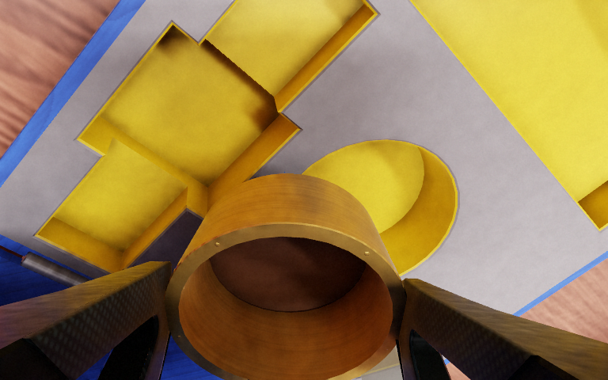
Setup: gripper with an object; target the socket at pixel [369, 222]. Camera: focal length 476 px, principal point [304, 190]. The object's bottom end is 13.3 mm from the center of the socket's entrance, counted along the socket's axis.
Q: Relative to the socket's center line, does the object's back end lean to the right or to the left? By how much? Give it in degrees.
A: left, 8°
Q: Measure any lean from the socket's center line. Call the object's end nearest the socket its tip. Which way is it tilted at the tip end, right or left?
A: right
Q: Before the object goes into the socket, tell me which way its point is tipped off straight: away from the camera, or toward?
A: Away
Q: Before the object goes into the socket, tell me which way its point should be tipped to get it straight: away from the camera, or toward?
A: Toward
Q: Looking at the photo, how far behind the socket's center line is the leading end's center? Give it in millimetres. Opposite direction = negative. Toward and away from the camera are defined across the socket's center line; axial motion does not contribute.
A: -11
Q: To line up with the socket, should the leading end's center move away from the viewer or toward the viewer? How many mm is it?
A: away, 11 mm
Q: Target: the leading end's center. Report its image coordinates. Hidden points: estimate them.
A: [288, 247]
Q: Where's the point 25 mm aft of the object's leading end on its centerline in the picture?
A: [286, 315]
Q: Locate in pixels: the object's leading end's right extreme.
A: [376, 229]
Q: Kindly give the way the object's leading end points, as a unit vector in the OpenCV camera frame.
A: [0.00, -0.55, 0.83]
